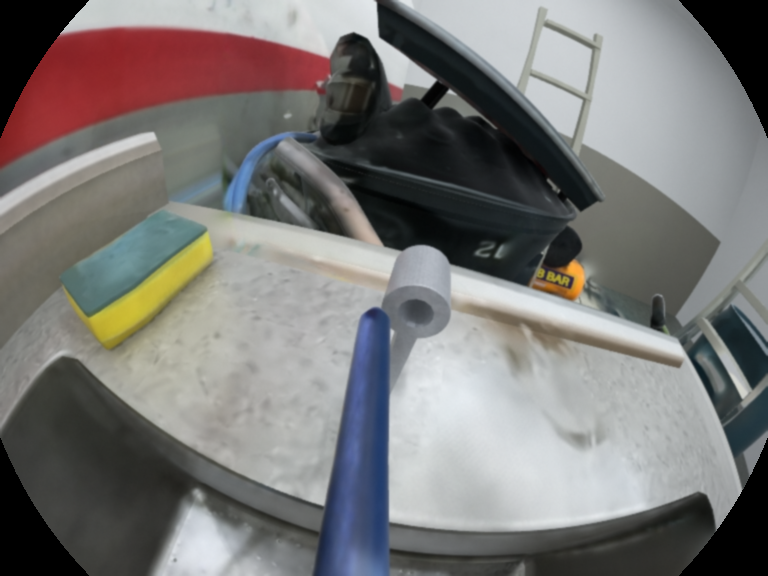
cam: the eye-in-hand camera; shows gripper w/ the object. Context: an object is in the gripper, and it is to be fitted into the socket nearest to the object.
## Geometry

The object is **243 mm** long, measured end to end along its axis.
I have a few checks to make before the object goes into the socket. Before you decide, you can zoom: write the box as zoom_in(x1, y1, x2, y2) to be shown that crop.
zoom_in(240, 230, 430, 420)
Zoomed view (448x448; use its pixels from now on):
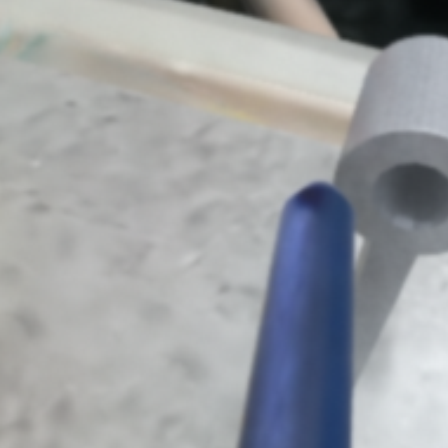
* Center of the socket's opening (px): (414, 198)
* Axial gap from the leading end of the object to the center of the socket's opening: 0.4 cm
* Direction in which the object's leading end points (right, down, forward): [0.04, -0.56, 0.83]
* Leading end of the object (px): (320, 195)
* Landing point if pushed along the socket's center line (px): (325, 179)
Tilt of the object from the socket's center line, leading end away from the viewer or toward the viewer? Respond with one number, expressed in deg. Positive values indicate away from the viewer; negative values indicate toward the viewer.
2.7
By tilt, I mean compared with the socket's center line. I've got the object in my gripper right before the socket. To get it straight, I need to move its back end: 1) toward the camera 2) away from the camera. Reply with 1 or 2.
2
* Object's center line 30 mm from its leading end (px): (303, 374)
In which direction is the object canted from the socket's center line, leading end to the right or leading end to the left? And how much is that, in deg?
Left, 8.4°
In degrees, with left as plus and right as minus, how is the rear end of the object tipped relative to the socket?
-8.4°
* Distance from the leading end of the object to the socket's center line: 1.3 cm
